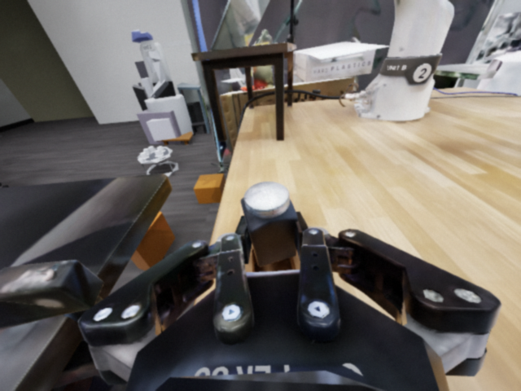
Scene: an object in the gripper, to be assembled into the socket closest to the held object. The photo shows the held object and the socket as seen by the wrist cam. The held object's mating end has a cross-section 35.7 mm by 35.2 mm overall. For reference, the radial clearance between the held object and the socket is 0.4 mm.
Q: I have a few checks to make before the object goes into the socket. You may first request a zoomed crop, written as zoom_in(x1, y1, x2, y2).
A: zoom_in(210, 150, 370, 310)
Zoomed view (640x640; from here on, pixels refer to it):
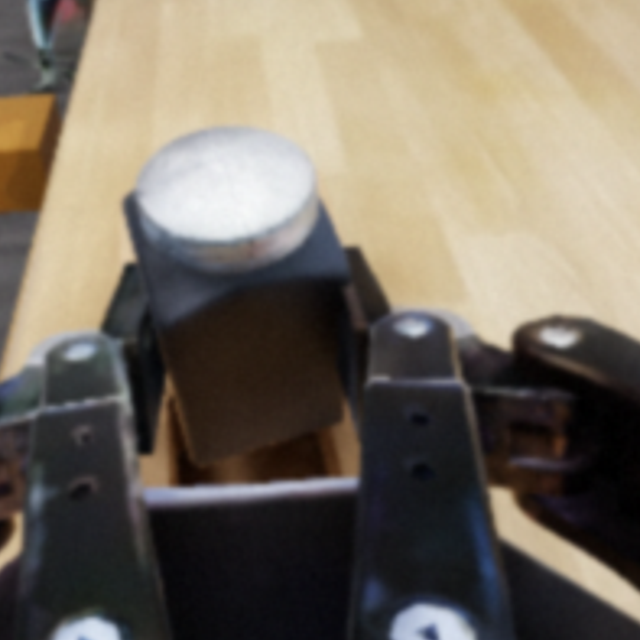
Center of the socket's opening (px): (251, 455)
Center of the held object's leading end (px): (247, 378)
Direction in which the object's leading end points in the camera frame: [0.09, 0.71, 0.70]
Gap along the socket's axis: 3.5 mm
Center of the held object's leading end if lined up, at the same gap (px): (251, 445)

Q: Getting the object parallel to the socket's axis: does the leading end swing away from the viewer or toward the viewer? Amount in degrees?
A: Toward, 7.8°

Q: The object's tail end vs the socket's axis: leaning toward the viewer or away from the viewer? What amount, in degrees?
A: Toward, 7.8°

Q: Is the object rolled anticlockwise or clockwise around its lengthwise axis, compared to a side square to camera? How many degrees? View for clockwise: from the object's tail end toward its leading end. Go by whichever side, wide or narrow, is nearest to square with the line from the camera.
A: Anticlockwise, 13.5°

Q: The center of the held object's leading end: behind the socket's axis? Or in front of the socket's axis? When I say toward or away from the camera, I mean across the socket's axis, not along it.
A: Behind

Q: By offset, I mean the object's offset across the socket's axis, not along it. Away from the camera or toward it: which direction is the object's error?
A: Away from the camera.

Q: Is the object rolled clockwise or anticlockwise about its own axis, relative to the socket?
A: Anticlockwise

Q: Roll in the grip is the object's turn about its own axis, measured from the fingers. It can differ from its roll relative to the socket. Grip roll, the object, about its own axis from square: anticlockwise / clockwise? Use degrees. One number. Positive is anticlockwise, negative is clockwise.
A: 14.8
